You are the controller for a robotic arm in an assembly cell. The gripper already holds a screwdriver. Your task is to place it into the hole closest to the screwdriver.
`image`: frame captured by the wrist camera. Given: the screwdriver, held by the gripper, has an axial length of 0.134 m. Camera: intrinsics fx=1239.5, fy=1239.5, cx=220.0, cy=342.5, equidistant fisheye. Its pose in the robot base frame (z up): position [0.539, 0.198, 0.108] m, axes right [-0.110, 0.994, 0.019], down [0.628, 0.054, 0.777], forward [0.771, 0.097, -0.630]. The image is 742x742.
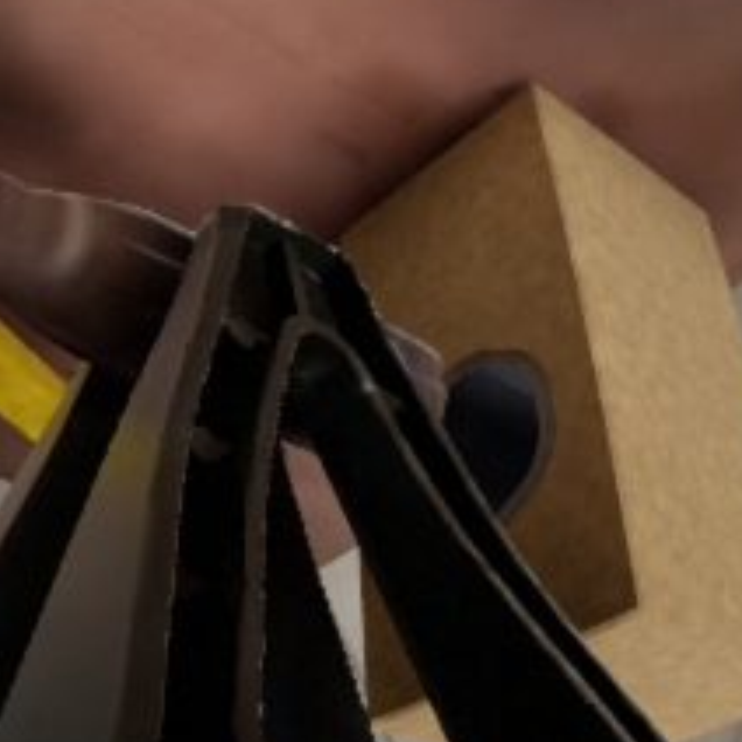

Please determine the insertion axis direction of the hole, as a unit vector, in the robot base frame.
[0.51, 0.86, 0.00]
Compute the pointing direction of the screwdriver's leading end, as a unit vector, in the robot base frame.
[0.51, 0.86, -0.03]
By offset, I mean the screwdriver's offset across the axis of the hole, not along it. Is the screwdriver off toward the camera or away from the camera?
toward the camera
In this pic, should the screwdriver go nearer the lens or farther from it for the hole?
Farther
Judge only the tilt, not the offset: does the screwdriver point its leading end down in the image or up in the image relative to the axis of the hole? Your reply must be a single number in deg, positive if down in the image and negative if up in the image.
-1.4
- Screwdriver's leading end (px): [410, 415]
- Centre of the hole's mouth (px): [472, 447]
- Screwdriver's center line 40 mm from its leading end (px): [68, 266]
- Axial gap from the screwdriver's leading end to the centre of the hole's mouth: 15 mm
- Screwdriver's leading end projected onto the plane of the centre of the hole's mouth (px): [508, 461]
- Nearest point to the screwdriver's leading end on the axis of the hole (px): [376, 402]
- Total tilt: 1.9°
